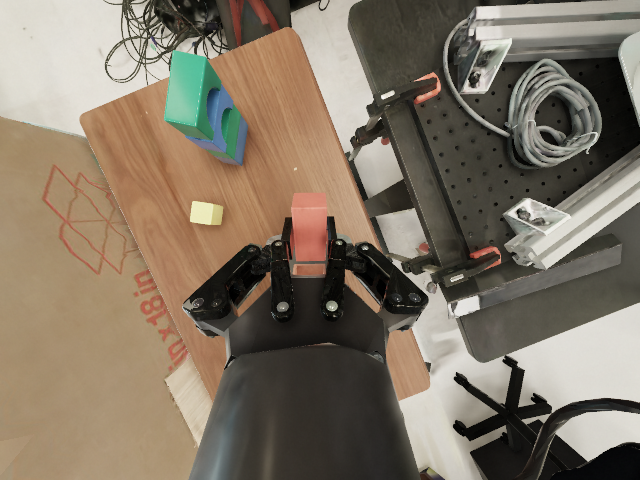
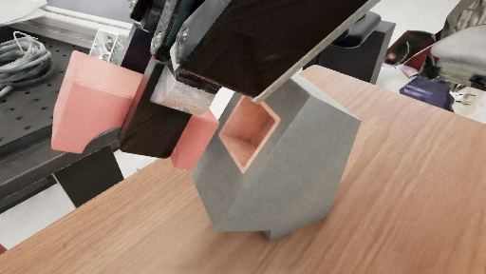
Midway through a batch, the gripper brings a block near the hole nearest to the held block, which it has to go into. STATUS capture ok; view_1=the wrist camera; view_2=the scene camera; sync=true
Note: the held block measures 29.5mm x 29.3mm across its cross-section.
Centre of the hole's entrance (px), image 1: [309, 275]
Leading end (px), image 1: [310, 251]
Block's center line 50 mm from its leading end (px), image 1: [309, 209]
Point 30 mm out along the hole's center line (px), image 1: [308, 255]
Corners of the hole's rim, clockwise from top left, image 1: [295, 265], [323, 265], [323, 287], [293, 287]
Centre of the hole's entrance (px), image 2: [245, 128]
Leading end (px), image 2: [196, 131]
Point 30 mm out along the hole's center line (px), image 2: [200, 114]
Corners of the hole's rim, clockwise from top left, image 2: [248, 90], [276, 120], [243, 168], [221, 134]
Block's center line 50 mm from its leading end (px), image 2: [90, 104]
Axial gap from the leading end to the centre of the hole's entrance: 25.4 mm
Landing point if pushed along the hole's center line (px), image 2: [234, 140]
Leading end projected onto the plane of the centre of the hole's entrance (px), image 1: [311, 268]
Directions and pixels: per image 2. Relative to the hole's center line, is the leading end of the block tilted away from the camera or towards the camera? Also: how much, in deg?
0 degrees
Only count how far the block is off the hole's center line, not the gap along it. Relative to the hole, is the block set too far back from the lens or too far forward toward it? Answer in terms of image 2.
Too far back from the lens, 6.9 mm.
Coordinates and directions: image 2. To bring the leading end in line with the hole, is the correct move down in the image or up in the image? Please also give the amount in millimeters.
Up, 8.6 mm
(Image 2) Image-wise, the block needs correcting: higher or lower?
Higher
